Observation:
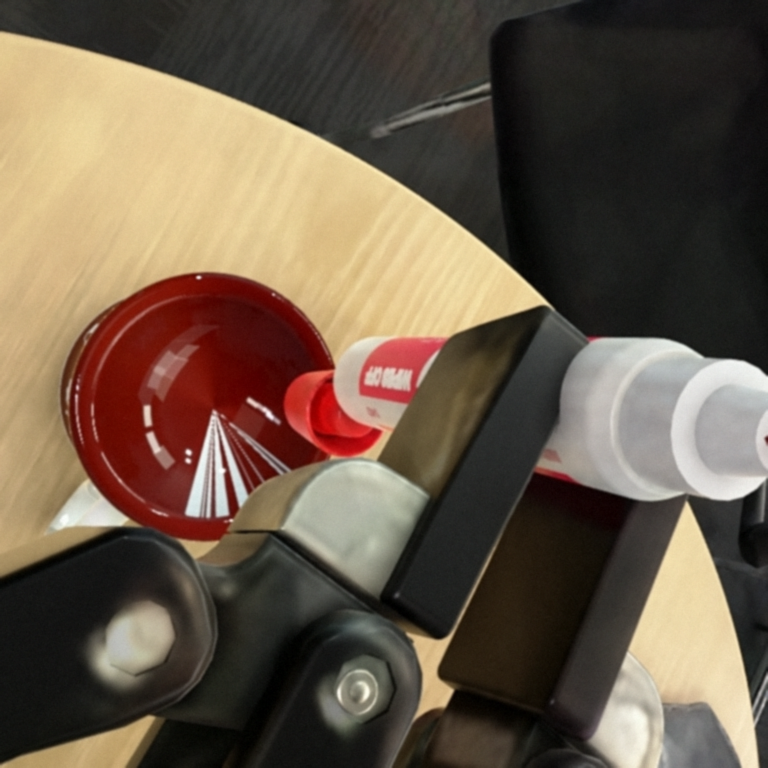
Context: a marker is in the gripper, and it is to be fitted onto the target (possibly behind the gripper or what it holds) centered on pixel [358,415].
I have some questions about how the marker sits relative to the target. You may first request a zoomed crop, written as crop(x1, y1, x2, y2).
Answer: crop(280, 330, 440, 490)
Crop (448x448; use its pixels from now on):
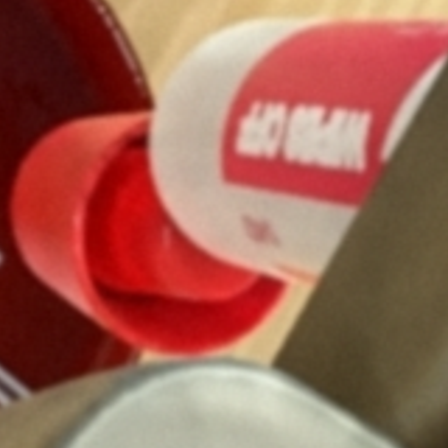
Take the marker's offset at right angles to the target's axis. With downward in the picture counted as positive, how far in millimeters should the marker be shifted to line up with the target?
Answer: +7.5 mm
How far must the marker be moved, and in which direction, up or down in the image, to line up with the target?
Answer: 7.5 mm down
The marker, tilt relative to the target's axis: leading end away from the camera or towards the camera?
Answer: away
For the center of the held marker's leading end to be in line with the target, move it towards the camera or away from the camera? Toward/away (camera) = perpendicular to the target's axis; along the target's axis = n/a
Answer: towards
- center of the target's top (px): x=218, y=239
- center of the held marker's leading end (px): x=264, y=143
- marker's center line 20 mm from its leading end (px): x=363, y=156
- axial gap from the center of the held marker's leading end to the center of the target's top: 0.0011 m
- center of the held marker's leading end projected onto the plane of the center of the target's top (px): x=258, y=142
